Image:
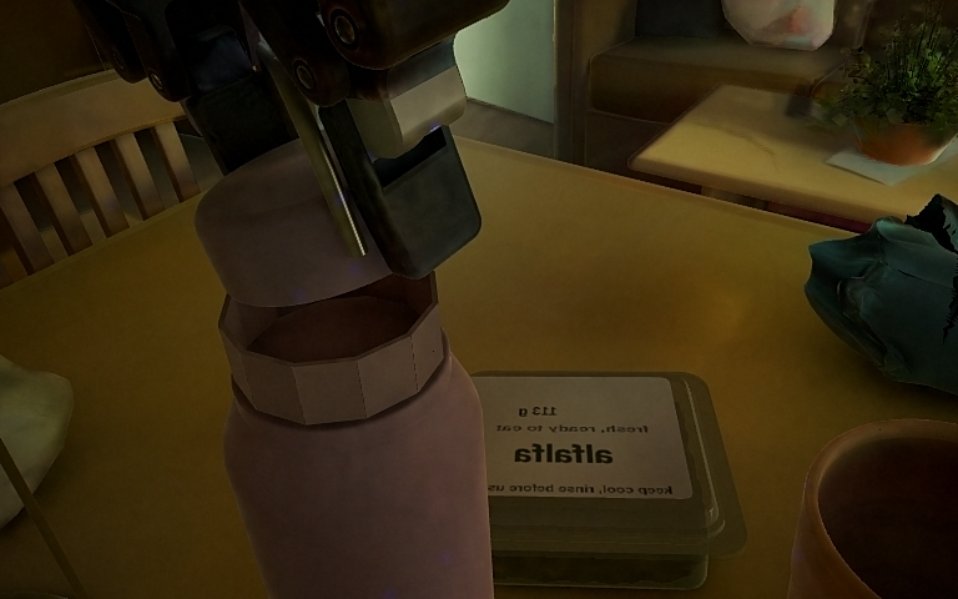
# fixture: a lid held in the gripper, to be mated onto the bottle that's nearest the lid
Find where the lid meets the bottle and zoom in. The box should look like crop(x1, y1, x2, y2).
crop(80, 0, 560, 480)
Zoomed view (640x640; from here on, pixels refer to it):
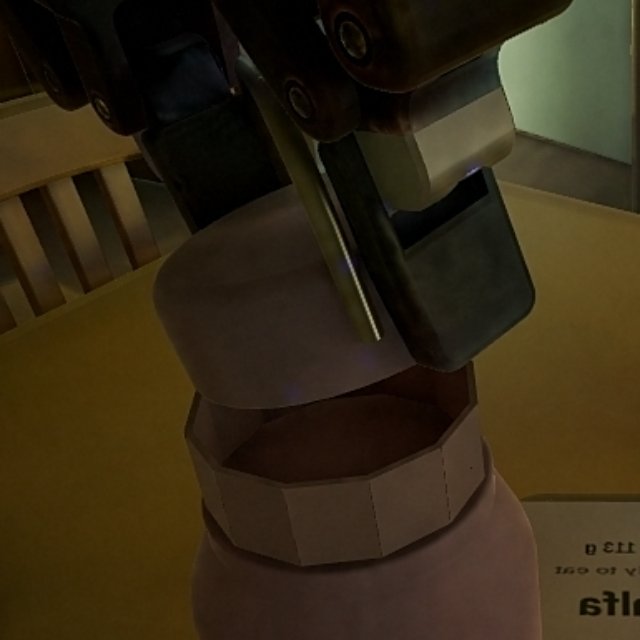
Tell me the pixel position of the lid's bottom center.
(354, 317)
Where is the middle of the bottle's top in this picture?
(334, 395)
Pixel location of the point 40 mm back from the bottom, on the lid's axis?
(263, 98)
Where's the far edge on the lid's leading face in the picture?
(346, 263)
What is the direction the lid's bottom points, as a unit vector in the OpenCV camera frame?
[0.28, 0.83, 0.48]
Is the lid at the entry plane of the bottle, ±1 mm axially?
no
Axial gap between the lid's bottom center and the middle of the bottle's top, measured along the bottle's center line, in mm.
14 mm
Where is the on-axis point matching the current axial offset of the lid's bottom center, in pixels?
(321, 331)
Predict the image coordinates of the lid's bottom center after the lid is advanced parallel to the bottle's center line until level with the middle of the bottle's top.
(365, 381)
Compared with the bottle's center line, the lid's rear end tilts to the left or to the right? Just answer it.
left
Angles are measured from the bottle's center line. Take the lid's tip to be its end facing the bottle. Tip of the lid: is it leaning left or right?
Right.
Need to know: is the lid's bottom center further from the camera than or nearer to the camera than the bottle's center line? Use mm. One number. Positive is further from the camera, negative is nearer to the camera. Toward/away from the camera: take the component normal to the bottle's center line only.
3
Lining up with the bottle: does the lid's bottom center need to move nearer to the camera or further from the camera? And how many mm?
nearer, 3 mm
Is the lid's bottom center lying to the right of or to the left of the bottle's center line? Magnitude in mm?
right, 6 mm
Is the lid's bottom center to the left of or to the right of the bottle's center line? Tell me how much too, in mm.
right, 6 mm
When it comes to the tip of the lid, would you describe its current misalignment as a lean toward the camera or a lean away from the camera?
Toward
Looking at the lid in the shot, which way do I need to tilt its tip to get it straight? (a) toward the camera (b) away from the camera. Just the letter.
b
